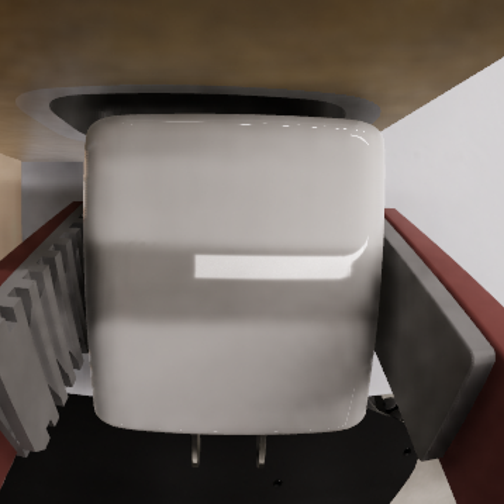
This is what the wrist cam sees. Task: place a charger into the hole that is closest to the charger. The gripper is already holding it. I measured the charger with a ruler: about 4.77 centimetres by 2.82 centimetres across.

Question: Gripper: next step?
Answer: Tilt the charger's back end 4.0° toward the camera, pivoting on its leading end. Move the charger 6.7 mm left and 5.6 mm away from the camera. Then guide it straight in.
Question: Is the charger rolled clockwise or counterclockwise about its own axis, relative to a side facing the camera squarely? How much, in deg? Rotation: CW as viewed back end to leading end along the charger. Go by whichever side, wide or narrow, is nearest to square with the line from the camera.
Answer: clockwise, 0.9°
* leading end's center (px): (235, 128)
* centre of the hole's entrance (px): (197, 122)
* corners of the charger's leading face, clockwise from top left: (74, 113), (396, 119), (344, 145), (122, 141)
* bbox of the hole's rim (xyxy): [49, 93, 344, 145]
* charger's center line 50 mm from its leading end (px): (229, 403)
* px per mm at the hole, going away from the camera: 1.5
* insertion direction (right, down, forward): [0.03, -1.00, 0.03]
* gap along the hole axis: 2.4 mm
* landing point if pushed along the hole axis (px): (235, 115)
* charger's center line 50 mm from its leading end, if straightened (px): (225, 412)
